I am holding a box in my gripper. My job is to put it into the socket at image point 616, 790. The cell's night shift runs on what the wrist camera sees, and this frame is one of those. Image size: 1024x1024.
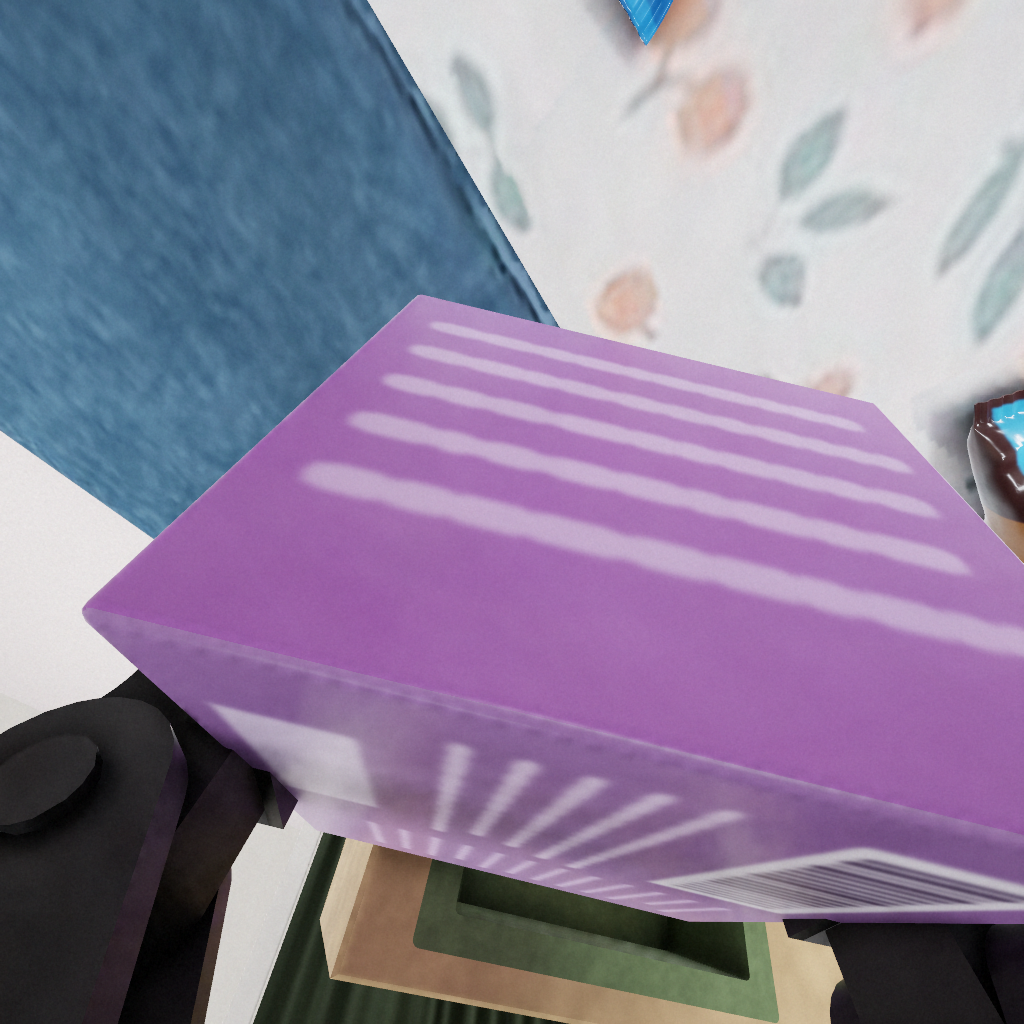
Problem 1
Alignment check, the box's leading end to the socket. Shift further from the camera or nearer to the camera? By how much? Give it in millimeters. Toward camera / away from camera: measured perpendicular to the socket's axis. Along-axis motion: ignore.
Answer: 23.6 mm further

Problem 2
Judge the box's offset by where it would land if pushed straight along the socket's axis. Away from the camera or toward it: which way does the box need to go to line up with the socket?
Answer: away
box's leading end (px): [524, 716]
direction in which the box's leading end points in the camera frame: [-0.17, 0.69, 0.70]

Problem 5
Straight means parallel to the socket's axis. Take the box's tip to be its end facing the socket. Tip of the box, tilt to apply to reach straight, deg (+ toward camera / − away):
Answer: 10.8°
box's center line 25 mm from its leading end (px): [553, 661]

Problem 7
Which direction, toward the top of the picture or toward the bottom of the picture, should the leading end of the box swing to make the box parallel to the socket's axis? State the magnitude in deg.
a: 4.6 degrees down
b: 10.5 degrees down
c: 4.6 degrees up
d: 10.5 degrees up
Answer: d

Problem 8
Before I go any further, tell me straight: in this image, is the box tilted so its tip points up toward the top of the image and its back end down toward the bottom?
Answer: No

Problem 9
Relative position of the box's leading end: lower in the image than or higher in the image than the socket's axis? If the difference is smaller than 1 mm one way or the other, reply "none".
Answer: higher
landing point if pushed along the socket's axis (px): [505, 724]

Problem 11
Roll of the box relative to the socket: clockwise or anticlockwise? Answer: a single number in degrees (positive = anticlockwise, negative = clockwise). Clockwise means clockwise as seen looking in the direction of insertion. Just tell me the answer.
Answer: -0.2

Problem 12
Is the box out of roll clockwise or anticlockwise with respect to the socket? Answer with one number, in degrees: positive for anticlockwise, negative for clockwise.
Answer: -0.2
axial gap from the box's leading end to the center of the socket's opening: 9.9 mm
